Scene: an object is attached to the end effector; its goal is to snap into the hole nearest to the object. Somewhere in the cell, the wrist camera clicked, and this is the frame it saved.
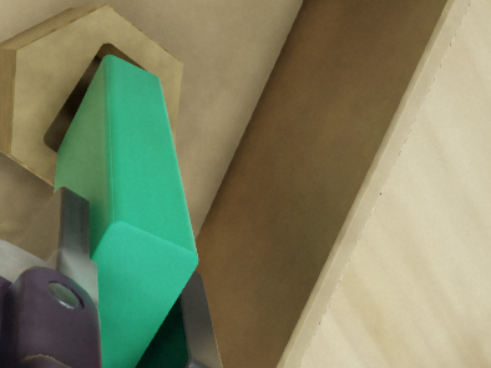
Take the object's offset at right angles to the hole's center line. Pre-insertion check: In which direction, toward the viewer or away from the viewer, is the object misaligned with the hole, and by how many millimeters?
Away from the viewer, 1.2 mm
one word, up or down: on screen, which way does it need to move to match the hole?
up
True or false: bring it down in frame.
False
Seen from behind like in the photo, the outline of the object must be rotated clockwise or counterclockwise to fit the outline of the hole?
clockwise
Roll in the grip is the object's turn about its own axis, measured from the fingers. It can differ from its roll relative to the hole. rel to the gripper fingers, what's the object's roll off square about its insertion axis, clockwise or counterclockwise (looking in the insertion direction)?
counterclockwise
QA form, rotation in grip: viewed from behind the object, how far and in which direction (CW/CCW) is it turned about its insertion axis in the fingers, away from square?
10° CCW
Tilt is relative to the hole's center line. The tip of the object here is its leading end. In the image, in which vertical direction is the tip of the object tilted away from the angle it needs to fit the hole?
Up
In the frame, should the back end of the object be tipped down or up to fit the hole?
up
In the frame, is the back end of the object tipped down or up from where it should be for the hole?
down
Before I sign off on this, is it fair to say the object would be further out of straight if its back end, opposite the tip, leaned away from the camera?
No
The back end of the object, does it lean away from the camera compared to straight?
No
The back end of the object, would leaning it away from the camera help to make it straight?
Yes
